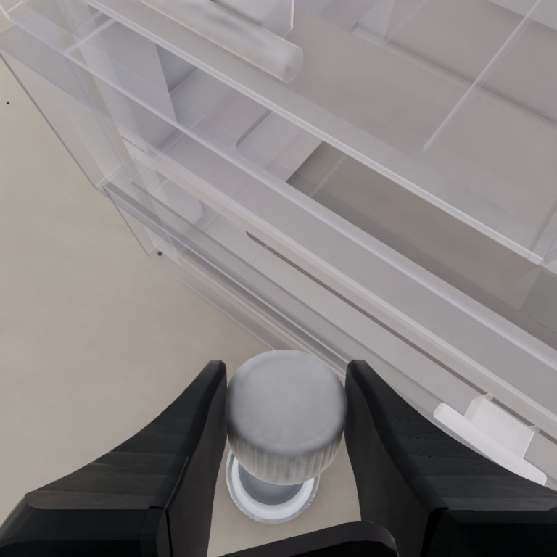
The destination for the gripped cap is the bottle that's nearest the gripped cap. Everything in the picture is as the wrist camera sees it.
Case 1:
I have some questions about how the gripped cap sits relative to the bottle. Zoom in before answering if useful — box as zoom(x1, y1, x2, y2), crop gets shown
zoom(180, 297, 440, 557)
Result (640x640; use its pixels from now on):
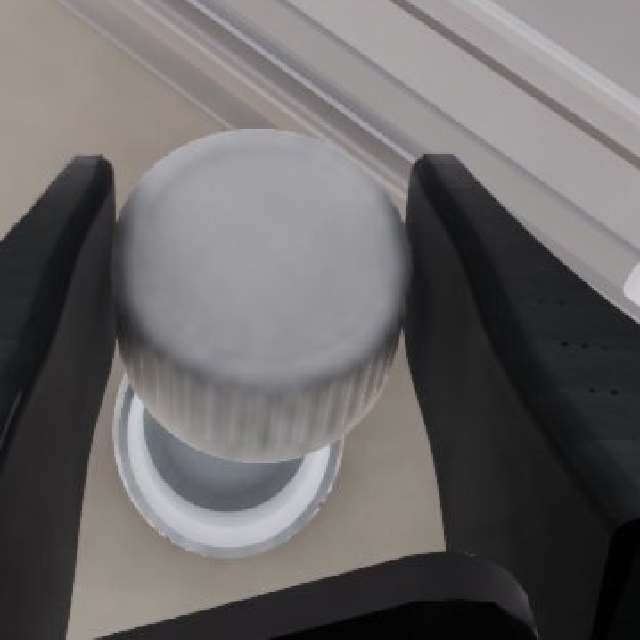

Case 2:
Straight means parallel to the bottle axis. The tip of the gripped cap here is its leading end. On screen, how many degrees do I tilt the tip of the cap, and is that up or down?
26°, up

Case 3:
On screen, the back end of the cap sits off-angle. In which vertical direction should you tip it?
Down

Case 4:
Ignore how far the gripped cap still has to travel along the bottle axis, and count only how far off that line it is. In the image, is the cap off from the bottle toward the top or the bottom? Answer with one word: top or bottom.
top

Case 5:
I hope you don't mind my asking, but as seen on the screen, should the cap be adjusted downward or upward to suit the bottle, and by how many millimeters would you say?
Downward, 13.1 mm

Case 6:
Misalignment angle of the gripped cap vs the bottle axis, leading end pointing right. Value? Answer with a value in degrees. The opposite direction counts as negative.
-1
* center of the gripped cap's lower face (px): (256, 322)
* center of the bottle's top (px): (229, 429)
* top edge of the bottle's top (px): (230, 310)
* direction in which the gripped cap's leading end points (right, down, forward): [-0.03, 0.76, 0.65]
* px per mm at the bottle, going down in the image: 8.0

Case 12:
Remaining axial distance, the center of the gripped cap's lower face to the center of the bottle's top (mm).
Can't tell exactly from nearly end-on: about 12 to 28 mm. A look from the side would settle it.
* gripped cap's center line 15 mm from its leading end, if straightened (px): (260, 315)
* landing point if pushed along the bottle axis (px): (252, 328)
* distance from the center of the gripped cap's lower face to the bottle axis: 13.5 mm
